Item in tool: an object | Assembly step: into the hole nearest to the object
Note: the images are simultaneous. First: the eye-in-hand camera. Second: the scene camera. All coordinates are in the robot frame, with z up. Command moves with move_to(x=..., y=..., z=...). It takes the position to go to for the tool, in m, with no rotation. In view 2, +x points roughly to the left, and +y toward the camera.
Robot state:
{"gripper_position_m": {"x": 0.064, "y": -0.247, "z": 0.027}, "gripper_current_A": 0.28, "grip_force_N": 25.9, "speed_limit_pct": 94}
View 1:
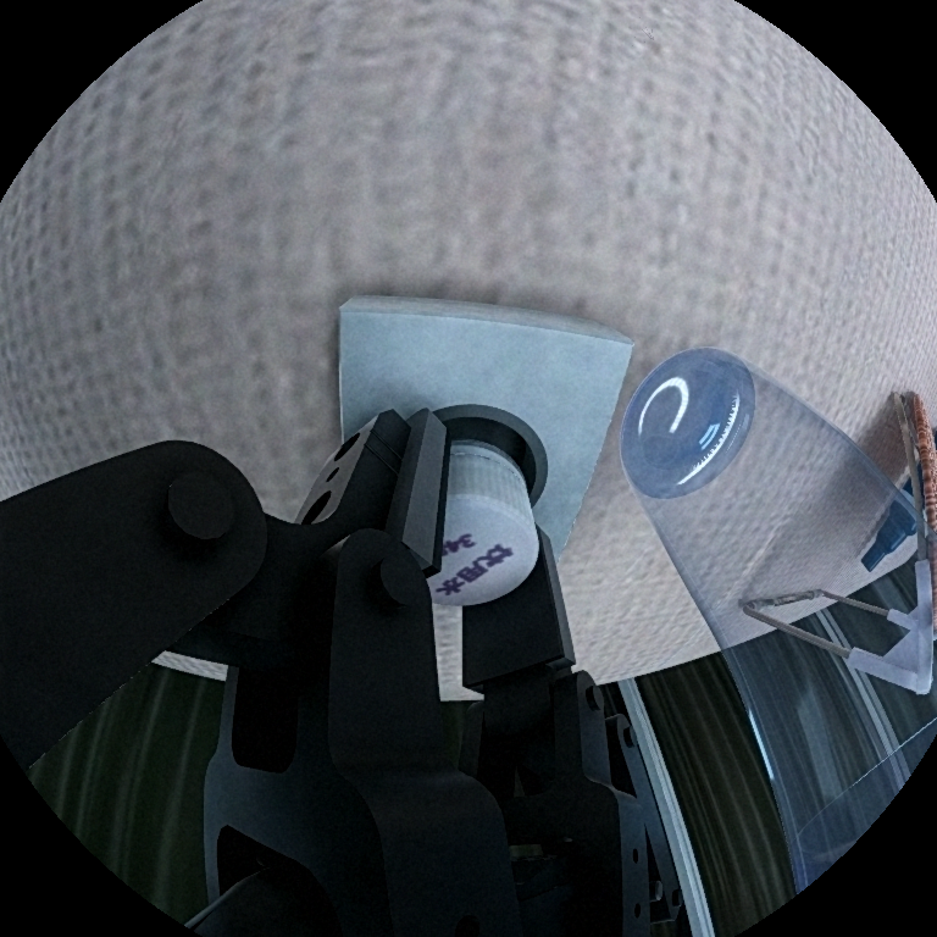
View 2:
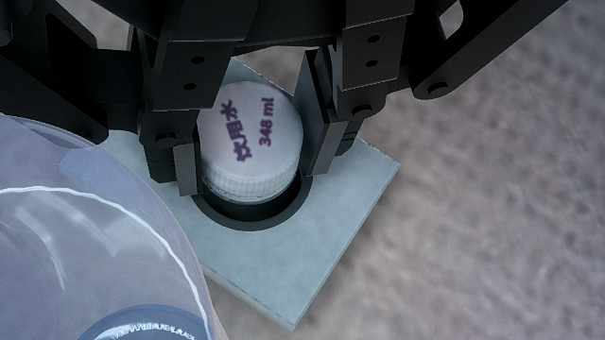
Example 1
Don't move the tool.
move_to(x=0.064, y=-0.247, z=0.027)

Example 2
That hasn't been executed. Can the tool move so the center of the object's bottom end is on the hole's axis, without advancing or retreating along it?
move_to(x=0.064, y=-0.244, z=0.027)
